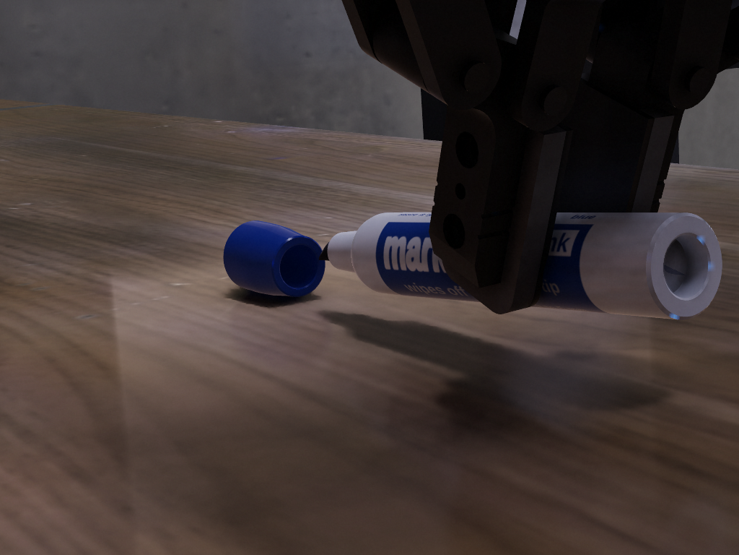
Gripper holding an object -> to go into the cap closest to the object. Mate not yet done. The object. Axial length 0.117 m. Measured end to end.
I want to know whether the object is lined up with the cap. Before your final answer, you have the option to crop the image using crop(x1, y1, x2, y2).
crop(240, 160, 400, 320)
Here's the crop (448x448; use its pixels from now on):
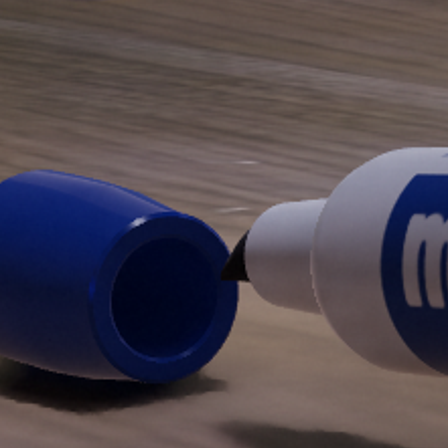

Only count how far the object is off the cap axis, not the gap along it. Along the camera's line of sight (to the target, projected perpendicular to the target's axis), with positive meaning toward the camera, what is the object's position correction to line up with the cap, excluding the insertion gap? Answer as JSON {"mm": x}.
{"mm": -2}

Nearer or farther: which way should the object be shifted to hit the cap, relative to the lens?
Farther

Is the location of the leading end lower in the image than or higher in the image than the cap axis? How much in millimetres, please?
higher, 4 mm

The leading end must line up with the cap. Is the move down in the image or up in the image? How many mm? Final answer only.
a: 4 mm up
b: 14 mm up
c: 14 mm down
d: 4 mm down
d
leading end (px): (227, 262)
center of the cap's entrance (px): (166, 298)
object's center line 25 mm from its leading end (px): (391, 270)
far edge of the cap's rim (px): (216, 310)
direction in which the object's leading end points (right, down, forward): [-0.55, -0.04, 0.83]
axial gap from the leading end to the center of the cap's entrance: 11 mm
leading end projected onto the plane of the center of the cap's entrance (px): (160, 247)
